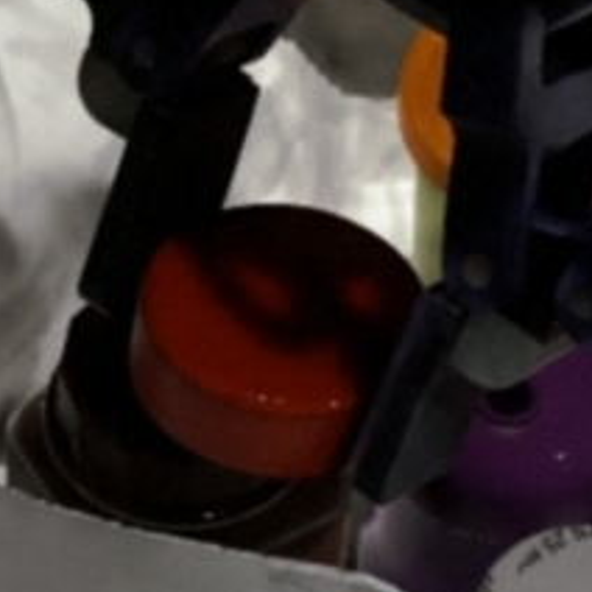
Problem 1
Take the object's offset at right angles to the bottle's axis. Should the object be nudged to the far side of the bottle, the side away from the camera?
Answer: Yes
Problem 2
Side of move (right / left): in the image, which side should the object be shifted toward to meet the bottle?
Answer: Left
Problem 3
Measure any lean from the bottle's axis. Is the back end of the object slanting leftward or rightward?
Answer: It slants rightward.
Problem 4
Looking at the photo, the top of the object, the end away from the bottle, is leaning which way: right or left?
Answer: right
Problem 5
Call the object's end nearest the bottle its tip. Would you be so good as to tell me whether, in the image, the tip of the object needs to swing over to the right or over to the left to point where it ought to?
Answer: It needs to swing 3° over to the right.
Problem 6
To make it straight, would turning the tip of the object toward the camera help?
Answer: No
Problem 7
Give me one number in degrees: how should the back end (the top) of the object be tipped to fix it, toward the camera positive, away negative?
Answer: +9°
